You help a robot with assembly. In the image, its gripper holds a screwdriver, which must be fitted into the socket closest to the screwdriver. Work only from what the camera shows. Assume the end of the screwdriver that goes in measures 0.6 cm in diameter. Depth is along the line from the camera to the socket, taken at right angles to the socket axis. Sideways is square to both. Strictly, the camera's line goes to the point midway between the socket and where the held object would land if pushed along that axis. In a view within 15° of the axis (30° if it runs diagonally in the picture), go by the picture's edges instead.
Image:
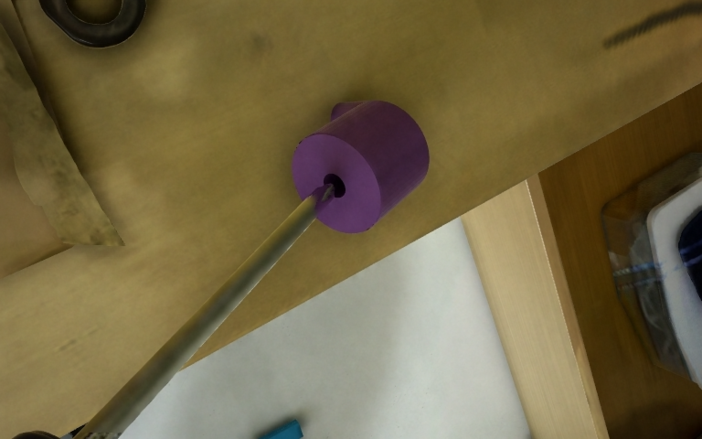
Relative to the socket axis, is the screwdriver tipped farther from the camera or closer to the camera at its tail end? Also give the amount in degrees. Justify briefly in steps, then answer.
If it were straight, the screwdriver would be seen about 47° from end-on
It's seen about 40° from end-on
Its tail end leans 47 - 40 = 7° closer to the camera, so its leading end points farther from the camera
Answer: 7 degrees closer
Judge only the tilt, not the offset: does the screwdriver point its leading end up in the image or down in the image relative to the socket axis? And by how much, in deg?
7 degrees up
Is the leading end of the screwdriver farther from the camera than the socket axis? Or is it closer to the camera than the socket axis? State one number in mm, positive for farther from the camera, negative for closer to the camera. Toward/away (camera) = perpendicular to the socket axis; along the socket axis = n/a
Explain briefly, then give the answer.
Leading end at [331, 186], socket at [334, 185]
Gap along the axis ≈ 1.5 mm
Pushed straight in, it lands at [334, 184]
Its miss has a component of 0.7 px closer to the camera
Scale that way ≈ 2.24 px/mm
Offset = 0.7 / 2.24 = 0.3 mm
Answer: -0.3
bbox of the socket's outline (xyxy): [323, 173, 345, 197]
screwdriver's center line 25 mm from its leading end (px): [291, 229]
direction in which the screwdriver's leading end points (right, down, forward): [0.41, -0.51, 0.75]
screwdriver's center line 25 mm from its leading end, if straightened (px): [278, 225]
